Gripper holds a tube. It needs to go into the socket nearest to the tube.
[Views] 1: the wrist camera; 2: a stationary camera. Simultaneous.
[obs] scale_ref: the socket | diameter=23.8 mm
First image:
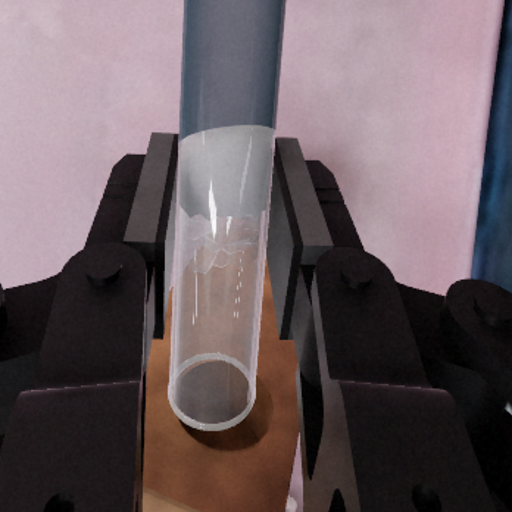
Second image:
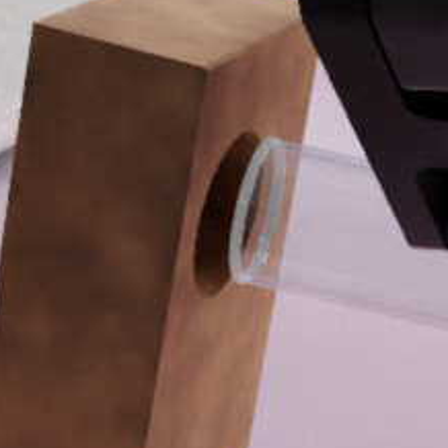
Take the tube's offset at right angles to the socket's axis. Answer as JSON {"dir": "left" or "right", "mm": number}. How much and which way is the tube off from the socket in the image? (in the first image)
{"dir": "left", "mm": 3.3}
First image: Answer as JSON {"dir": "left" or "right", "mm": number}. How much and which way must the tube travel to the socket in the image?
{"dir": "right", "mm": 3.3}
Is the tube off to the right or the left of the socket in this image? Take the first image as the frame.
The left
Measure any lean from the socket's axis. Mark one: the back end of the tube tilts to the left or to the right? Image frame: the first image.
left
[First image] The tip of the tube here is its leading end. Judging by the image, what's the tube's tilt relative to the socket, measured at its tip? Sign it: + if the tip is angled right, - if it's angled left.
5°
